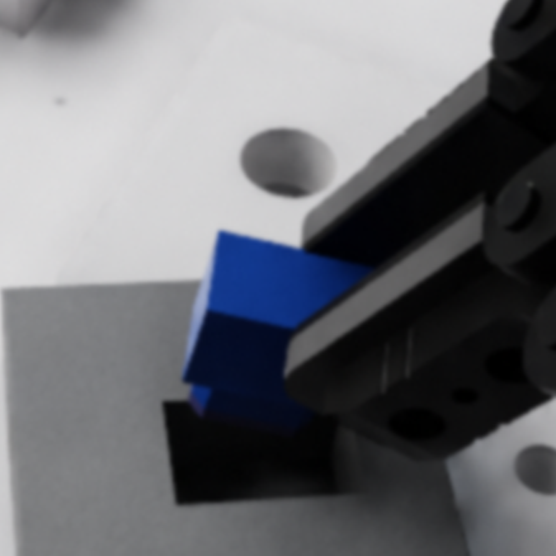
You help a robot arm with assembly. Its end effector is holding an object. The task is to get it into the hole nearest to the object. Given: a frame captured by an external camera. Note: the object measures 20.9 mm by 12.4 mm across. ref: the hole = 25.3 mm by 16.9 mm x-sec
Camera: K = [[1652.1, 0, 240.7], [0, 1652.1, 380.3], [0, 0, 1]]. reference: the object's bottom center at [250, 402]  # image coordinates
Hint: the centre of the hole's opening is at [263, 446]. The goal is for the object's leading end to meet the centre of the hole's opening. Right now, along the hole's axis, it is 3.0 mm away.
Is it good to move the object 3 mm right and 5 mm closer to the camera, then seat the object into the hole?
Not yet. Swing the object's tail end 8° left and 3° farther from the camera, pivoting on its bottom. Turn it 14° counterclockwise, as seen from its tail end. Then make that move, and guide it straight in.

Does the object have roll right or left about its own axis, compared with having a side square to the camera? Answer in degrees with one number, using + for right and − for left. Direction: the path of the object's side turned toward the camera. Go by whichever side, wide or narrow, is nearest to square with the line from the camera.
12
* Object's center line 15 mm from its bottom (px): [276, 338]
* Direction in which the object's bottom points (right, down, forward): [-0.21, 0.55, 0.81]
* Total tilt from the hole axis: 8°
